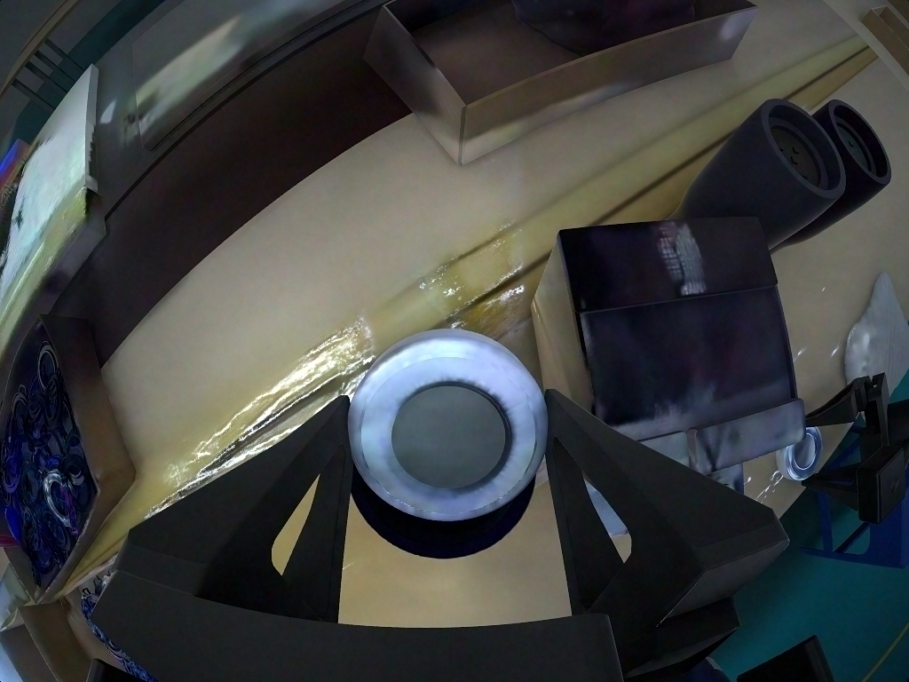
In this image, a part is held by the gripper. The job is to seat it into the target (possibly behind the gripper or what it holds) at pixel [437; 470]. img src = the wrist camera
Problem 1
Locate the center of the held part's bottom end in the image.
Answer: (447, 421)
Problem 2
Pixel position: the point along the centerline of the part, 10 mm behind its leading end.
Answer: (448, 434)
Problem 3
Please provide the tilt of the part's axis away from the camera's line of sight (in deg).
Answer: 22.7
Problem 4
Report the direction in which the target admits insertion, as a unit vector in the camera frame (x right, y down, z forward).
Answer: [0.09, 0.15, 0.98]
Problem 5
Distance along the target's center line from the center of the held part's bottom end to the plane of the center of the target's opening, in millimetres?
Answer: Unclear from nearly end-on: probably 12 to 28 mm. A look from the side would help.
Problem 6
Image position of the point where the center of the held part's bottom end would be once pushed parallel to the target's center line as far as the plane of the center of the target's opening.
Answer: (454, 418)
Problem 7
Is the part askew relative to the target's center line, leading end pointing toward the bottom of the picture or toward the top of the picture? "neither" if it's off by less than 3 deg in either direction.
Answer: up
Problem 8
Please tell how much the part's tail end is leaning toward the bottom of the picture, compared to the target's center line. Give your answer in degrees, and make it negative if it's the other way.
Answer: 19.5
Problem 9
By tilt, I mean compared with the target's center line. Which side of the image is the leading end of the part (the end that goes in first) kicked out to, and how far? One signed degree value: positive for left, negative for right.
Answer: 6.8°
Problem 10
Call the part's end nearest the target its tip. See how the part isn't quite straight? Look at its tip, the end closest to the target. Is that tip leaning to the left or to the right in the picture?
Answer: Left
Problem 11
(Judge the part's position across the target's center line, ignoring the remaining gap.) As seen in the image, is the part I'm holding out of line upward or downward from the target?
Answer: upward
